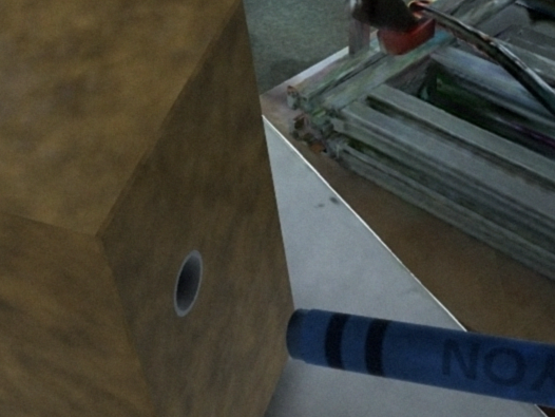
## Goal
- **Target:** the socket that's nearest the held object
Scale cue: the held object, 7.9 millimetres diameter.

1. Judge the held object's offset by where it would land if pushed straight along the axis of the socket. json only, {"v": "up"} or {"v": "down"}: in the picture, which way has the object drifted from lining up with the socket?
{"v": "down"}
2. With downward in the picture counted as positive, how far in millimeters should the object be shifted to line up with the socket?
-2.9 mm
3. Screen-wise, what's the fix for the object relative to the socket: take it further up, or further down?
Take it further up on the screen.
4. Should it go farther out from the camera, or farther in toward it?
Farther out from the camera, 1.9 mm.
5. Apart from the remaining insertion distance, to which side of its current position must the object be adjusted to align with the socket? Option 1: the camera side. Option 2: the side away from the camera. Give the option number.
2
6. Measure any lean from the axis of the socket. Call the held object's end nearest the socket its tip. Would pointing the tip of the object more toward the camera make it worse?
No
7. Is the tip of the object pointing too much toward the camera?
No
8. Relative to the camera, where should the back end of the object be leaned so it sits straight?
Away from the camera
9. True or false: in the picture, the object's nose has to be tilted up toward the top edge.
True
